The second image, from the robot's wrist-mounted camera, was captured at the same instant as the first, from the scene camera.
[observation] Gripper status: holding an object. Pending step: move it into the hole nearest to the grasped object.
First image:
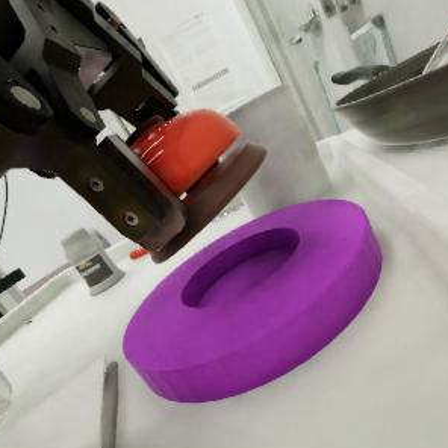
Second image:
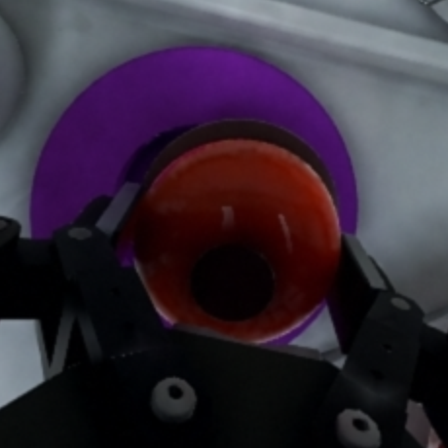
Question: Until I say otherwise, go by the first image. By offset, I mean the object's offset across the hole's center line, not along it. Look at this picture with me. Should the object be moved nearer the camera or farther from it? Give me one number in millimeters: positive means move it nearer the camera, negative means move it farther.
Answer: -20.1 mm
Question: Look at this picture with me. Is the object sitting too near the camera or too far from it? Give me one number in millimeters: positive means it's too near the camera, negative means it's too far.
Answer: +20.1 mm
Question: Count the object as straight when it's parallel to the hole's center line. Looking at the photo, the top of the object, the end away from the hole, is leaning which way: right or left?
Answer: left
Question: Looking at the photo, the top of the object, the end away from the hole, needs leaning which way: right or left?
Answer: right
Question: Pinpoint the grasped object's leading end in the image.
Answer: [212, 206]
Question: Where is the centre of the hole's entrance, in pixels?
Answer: [238, 263]
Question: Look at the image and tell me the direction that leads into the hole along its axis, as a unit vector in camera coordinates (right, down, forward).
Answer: [0.47, 0.84, 0.28]
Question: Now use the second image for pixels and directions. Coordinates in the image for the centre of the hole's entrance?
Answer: [196, 208]
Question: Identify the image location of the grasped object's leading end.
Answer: [239, 213]
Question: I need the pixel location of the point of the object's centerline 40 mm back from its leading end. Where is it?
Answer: [234, 281]
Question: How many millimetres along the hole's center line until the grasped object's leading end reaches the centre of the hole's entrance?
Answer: 38.2 mm
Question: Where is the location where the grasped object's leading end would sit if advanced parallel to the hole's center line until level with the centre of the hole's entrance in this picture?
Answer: [241, 196]
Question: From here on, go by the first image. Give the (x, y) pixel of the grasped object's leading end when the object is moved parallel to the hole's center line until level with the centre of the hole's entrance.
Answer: [250, 273]
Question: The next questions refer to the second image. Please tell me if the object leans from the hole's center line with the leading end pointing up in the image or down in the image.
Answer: Up
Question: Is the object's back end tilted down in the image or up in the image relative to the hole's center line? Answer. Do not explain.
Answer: Down
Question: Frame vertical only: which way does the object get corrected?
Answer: Toward the bottom
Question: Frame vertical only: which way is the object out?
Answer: Toward the top
